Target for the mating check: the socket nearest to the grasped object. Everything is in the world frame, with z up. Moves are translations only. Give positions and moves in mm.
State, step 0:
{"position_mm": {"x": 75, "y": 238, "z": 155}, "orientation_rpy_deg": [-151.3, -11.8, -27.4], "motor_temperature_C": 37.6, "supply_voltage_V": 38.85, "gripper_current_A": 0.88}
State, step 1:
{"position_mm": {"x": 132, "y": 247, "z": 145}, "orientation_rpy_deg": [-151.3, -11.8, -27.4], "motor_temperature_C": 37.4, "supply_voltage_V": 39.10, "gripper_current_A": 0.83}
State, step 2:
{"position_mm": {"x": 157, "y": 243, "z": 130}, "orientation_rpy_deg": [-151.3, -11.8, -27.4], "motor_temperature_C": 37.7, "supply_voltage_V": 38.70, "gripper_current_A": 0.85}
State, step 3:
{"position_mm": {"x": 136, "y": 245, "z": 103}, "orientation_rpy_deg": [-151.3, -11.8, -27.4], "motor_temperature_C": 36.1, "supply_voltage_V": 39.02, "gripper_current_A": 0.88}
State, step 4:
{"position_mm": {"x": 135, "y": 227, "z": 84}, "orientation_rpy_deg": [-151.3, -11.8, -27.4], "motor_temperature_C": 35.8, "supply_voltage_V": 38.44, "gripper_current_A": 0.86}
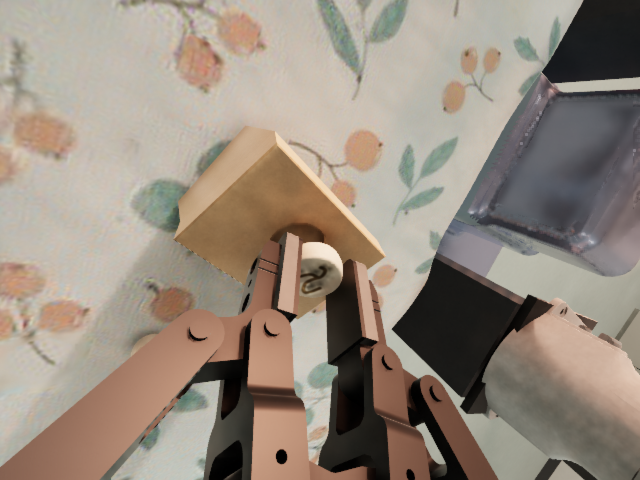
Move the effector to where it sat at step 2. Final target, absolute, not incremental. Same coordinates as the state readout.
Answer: {"x": 157, "y": 243, "z": 130}
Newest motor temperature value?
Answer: 35.8 C
